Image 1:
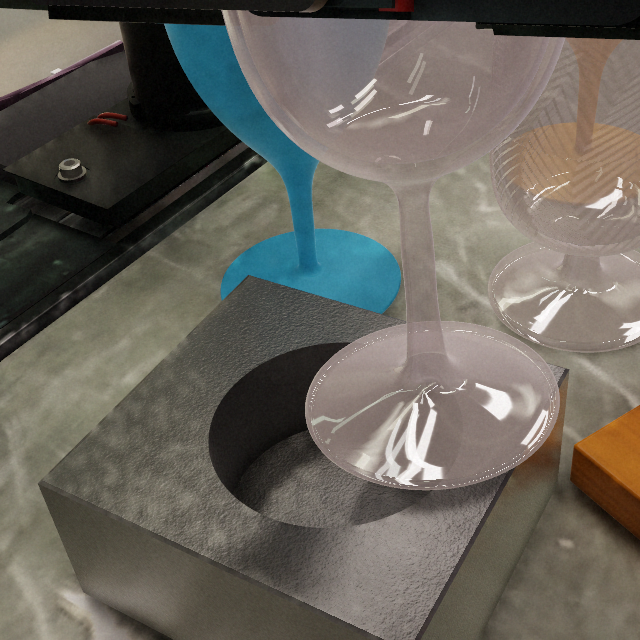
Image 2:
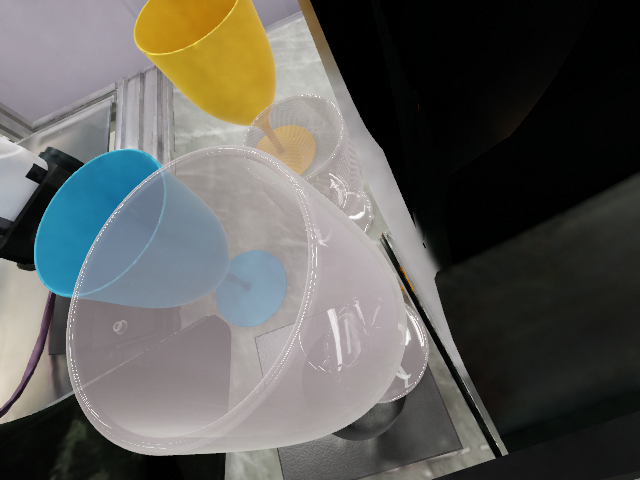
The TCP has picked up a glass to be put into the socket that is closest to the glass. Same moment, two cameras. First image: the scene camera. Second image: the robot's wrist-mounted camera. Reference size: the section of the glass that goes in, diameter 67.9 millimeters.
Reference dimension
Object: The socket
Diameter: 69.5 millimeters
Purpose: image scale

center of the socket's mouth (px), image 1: (334, 425)
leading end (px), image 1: (430, 401)
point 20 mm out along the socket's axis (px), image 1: (328, 371)
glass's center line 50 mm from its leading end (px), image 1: (417, 242)
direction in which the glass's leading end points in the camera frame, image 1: [0.13, 0.81, 0.57]
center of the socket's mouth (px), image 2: (352, 379)
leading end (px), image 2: (374, 344)
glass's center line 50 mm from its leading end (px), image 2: (352, 337)
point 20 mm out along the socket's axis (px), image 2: (345, 380)
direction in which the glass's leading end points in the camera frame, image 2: [0.37, 0.36, 0.86]
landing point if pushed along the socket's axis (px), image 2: (375, 345)
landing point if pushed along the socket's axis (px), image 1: (430, 414)
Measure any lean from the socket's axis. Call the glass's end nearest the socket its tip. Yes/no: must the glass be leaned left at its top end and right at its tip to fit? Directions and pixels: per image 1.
no
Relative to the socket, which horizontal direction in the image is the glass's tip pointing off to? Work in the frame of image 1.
Right
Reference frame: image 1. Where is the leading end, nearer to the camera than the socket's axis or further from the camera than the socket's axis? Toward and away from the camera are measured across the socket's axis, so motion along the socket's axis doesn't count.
further
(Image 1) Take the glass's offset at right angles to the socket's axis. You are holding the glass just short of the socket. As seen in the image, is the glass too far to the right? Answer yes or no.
Yes
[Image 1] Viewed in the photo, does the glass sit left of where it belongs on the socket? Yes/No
No
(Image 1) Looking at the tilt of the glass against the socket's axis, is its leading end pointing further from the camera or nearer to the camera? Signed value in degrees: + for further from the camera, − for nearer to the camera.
-4
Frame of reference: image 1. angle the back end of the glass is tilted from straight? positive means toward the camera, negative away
-4°
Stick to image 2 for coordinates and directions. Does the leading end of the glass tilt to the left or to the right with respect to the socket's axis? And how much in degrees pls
right, 5 degrees
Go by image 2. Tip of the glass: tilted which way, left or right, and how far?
5° to the right
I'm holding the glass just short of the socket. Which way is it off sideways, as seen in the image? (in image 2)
Right.
